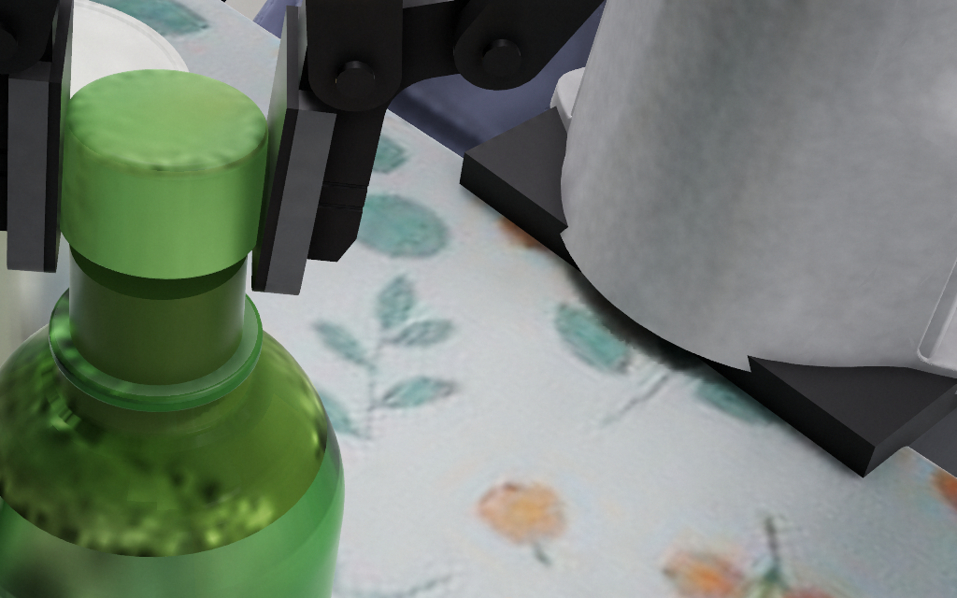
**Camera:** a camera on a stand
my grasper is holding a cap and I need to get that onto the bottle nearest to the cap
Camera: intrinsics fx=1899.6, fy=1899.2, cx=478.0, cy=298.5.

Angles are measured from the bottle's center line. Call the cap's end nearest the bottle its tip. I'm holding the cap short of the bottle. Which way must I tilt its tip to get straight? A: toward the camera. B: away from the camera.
B
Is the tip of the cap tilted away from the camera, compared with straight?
No
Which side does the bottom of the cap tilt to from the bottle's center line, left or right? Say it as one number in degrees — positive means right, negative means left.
-1
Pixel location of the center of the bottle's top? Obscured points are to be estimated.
(159, 240)
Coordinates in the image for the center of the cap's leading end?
(160, 221)
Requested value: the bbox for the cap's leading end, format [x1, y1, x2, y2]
[58, 167, 260, 280]
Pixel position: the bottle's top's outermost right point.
(249, 244)
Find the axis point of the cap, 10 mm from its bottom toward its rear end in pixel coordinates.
(164, 163)
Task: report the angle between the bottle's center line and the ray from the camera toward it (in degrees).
50
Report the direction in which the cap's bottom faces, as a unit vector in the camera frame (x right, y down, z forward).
[-0.15, 0.81, 0.57]
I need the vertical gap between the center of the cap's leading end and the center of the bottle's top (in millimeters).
3.7
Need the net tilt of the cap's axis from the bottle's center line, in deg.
6
